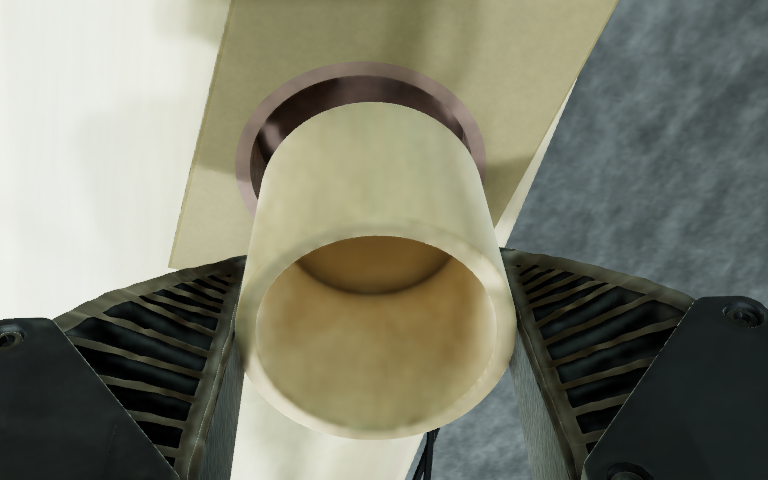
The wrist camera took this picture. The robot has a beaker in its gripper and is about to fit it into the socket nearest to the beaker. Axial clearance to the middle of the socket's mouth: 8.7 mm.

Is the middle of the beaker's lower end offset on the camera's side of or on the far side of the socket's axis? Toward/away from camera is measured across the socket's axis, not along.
far side

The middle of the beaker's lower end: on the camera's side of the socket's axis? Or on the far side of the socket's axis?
far side

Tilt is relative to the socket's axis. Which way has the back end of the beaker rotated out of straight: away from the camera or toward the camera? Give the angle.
Toward the camera, 9°

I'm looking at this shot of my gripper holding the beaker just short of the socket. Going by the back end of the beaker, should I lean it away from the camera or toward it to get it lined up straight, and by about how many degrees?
Away from the camera, 9°

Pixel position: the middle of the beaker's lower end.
(371, 204)

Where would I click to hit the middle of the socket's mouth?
(361, 173)

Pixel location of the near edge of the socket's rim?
(357, 75)

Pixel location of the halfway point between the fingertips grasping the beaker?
(373, 247)

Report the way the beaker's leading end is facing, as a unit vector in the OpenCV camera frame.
[-0.03, -0.53, 0.85]

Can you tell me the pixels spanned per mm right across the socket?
3.8

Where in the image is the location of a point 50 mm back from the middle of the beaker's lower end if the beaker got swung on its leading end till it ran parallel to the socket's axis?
(378, 345)

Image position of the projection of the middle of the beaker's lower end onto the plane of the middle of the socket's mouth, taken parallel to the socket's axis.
(370, 184)

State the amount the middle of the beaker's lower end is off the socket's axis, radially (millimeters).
4 mm
